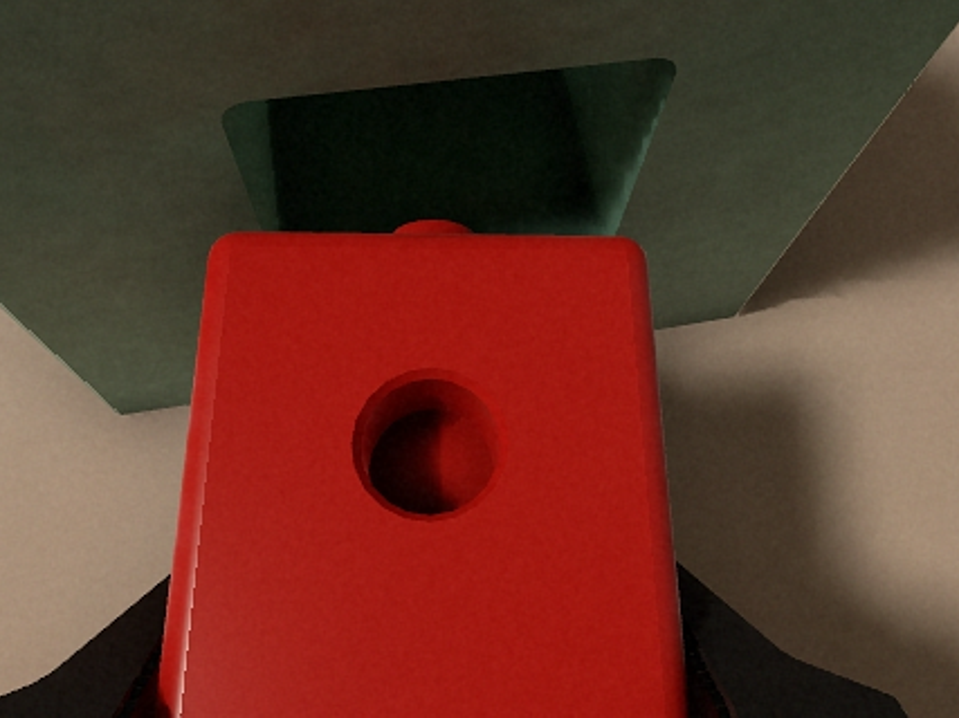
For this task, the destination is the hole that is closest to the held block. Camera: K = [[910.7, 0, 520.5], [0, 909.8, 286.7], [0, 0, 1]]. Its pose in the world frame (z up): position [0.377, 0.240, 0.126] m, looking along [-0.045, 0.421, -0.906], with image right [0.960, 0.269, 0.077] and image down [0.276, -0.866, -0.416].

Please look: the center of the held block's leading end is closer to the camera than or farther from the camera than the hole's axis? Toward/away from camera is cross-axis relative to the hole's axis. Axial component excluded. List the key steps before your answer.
Leading end at (434, 231), hole at (454, 198)
Gap along the axis ≈ 1.1 mm
Pushed straight in, it lands at (432, 222)
Its miss has a component of 19.7 px farther from the camera
Scale that way ≈ 4.94 px/mm
Offset = 19.7 / 4.94 = 4.0 mm
Final answer: farther
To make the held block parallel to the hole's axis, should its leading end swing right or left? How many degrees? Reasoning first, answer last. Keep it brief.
Leading end at (434, 231)
30 mm back along its center line: (431, 539)
If it were straight, that would be at (487, 532)
The difference has a component of 56.2 px left
At about 11.56 px/mm, that's 56.2 / 11.56 = 4.9 mm
Its rear end leans asin(4.9 / 30) = 9° that way, so its leading end points right
Final answer: 9° left
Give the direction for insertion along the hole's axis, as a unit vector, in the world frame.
[-0.45, 0.89, 0.00]
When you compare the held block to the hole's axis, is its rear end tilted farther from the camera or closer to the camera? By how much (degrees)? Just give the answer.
0°
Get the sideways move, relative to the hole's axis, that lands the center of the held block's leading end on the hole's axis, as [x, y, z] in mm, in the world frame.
[1.9, 1.0, 4.2]
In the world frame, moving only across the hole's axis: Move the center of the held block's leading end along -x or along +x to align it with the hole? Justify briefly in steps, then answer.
Move right ≈ 2.5 mm, along [0.89, 0.45, 0.09]
Move farther from the camera ≈ -4.0 mm, along [0.08, 0.04, -1.00]
x: 2.5 × 0.89 + -4.0 × 0.08 = 1.9 mm
Final answer: +x
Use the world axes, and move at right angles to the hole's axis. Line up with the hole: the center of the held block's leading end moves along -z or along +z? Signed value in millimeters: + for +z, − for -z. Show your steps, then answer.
Move right ≈ 2.5 mm, along [0.89, 0.45, 0.09]
Move farther from the camera ≈ -4.0 mm, along [0.08, 0.04, -1.00]
z: 2.5 × 0.09 + -4.0 × -1.0 = 4.2 mm
Final answer: 4.2
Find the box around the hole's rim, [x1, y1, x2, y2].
[214, 55, 683, 302]
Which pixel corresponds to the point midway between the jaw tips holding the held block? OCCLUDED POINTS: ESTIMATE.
(432, 530)
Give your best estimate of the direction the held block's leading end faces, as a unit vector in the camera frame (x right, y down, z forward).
[-0.03, -0.92, 0.40]
